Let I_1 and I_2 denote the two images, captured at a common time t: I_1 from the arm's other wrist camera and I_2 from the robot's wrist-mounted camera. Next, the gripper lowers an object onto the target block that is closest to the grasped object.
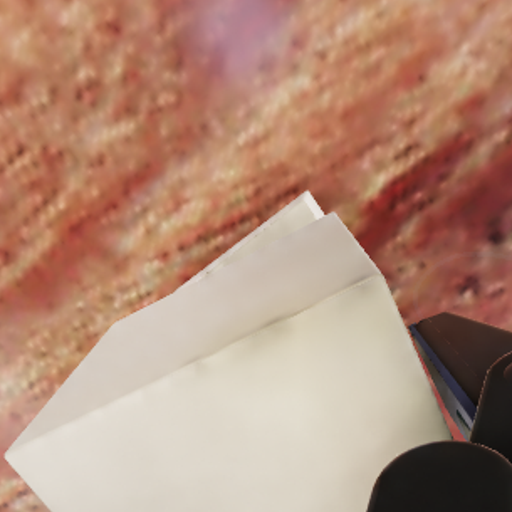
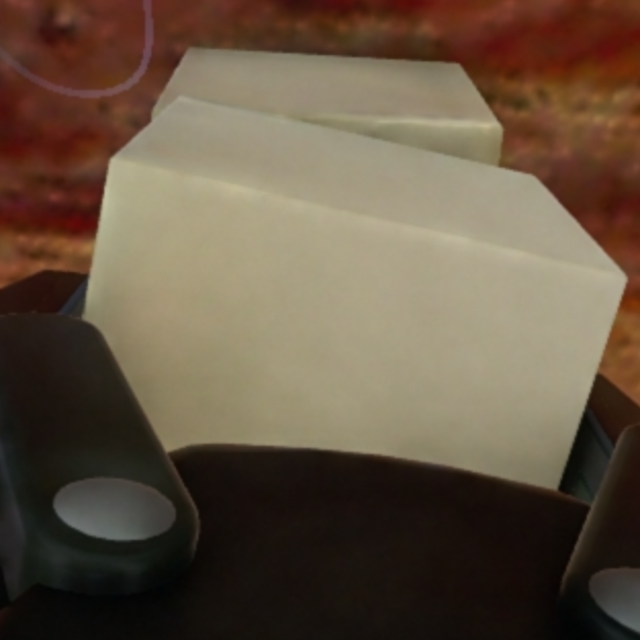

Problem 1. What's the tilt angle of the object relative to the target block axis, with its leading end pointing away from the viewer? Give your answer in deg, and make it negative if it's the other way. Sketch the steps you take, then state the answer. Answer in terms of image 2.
Leading end at (319, 302)
50 mm back along its center line: (317, 422)
If it were straight, that would be at (321, 451)
The difference has a component of 28.1 px toward the viewer
At about 6.78 px/mm, that's 28.1 / 6.78 = 4.1 mm
Its tail end leans asin(4.1 / 50) = 5° that way, so its leading end points away from the viewer
So: +5

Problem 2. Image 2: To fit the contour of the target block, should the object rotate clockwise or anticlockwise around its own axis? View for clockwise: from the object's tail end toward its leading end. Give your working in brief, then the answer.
Across its leading end, its midline runs from (147, 263) to (488, 340)
Matched to the target block, that would run from (144, 292) to (493, 312)
So it's rolled about 10° clockwise
So: Anticlockwise

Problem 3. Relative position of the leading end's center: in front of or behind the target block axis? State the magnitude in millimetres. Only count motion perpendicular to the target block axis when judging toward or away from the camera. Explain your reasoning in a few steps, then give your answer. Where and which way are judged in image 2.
Image 2: leading end at (319, 302), target block at (318, 283)
Image 1: leading end at (276, 371), target block at (279, 360)
Let g be the gap along the axis, d the offset away from image 2's camera, and s the offset to the right in image 2
s ≈ 0.1 mm
In image 2 it looks 3.3 mm out along the axis: 0.37 g + 0.93 d = 3.3
In image 1 it looks 2.8 mm out along the axis: 0.34 g - 0.6 d + 0.72 s = 2.8
Solving: g = 8.4 mm, d = 0.2 mm
So: Behind, 0.2 mm
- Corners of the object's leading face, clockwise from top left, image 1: (112, 323), (334, 209), (425, 414), (231, 498)
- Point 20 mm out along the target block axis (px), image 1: (274, 388)
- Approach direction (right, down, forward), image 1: [0.03, -0.37, 0.93]
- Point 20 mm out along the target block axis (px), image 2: (319, 328)
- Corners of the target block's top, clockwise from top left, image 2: (150, 104), (506, 125), (467, 440), (149, 424)
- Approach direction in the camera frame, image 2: [-0.01, -0.37, 0.93]
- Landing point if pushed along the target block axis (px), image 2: (319, 284)
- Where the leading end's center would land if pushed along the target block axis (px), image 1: (278, 360)
